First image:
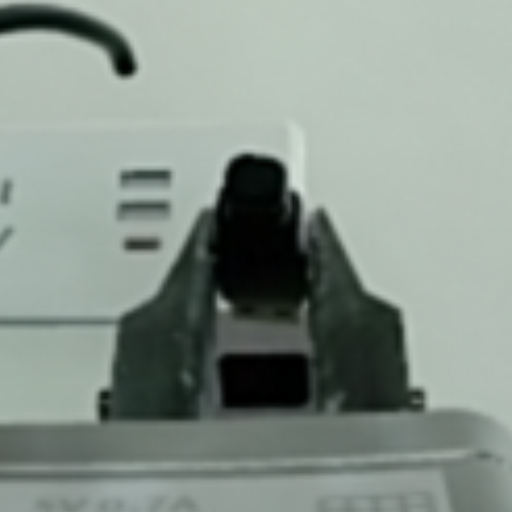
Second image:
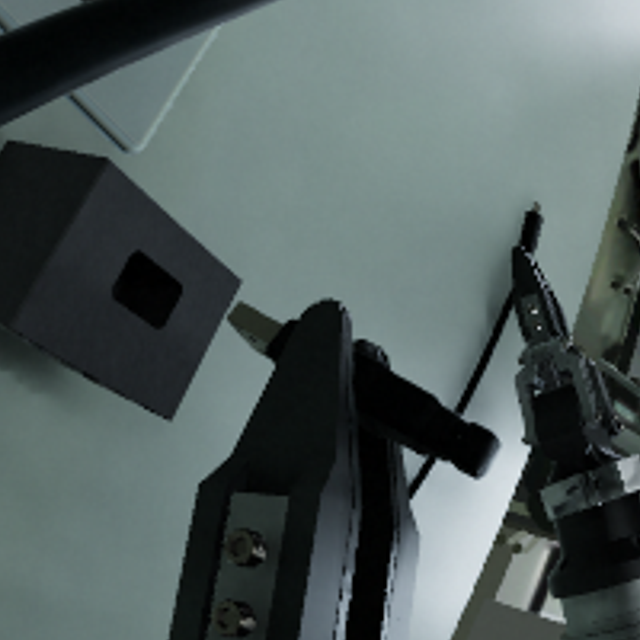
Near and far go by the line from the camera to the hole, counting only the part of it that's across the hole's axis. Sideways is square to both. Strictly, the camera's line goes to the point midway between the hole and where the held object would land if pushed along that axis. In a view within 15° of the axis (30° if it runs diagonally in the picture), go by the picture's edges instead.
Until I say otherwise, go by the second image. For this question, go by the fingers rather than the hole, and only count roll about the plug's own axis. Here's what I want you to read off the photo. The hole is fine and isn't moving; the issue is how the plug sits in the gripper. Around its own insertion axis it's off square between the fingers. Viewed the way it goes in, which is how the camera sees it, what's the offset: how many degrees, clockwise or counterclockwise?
8 degrees clockwise
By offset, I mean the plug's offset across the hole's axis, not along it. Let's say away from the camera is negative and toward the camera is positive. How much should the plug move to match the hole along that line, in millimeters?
+1.6 mm
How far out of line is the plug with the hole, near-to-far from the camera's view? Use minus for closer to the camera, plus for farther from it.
+1.6 mm
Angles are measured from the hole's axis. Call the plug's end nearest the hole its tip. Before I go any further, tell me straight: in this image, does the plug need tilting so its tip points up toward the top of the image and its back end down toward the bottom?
No
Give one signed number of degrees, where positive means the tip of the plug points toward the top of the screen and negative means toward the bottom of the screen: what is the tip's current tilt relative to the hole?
9
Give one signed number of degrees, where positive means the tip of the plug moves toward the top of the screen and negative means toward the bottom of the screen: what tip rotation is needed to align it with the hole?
-9
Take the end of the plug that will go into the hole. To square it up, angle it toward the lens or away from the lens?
Toward the lens
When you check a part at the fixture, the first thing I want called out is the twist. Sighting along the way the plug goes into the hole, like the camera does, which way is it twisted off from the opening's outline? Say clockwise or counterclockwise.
clockwise
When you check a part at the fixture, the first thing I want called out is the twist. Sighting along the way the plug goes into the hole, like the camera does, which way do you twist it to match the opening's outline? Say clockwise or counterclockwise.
counterclockwise
